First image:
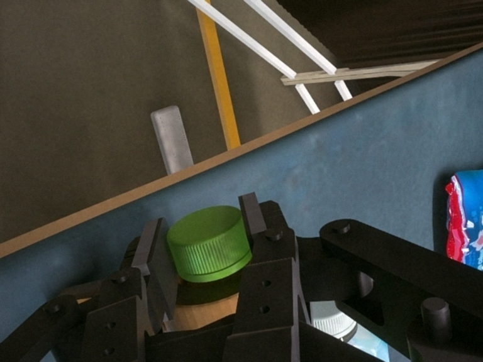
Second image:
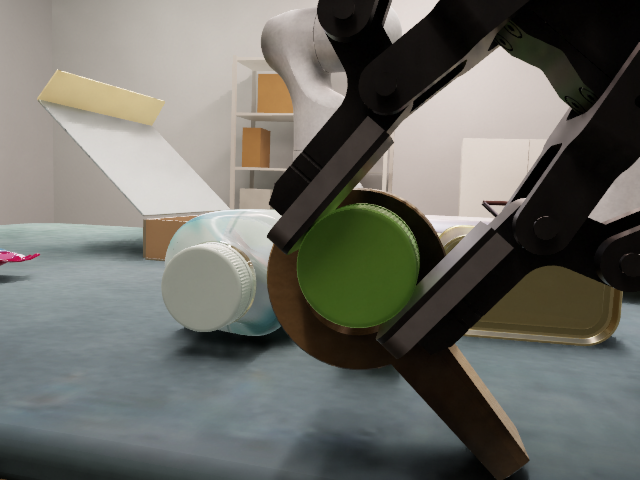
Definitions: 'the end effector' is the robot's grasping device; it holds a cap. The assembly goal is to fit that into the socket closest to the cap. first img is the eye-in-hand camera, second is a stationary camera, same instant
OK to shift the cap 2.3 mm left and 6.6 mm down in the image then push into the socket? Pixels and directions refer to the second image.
Yes. It's already straight, so go ahead.
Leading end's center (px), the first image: (216, 258)
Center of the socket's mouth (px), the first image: (213, 264)
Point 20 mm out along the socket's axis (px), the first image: (199, 220)
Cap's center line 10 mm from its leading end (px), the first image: (208, 236)
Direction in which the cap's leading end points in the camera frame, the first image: [0.26, 0.90, 0.34]
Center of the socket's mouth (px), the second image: (355, 280)
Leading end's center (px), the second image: (362, 259)
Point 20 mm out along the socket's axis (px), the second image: (346, 293)
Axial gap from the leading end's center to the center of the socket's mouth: 5.6 mm
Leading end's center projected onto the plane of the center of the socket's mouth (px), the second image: (364, 257)
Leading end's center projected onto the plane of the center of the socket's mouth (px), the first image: (220, 271)

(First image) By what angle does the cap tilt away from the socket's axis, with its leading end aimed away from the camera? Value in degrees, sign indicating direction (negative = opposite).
-1
